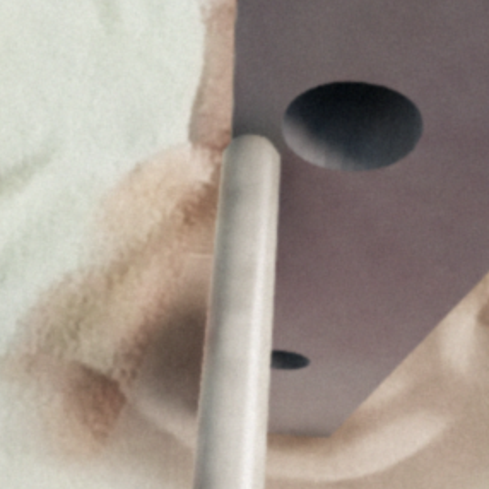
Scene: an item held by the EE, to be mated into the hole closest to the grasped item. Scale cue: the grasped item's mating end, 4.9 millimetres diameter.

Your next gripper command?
Shift the item 8 mm right and 3 mm towards the camera. Then push it straight in.
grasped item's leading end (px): (252, 147)
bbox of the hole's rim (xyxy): [282, 81, 422, 171]
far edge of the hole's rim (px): (343, 171)
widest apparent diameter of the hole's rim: 141 px
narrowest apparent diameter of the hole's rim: 89 px
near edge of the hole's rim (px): (361, 81)
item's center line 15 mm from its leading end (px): (239, 326)
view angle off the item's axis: 57 degrees
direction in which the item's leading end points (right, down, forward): [0.06, -0.98, 0.21]

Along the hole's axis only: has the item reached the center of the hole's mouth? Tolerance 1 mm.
yes
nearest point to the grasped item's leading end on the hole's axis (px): (351, 133)
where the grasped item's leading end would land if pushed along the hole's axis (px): (252, 145)
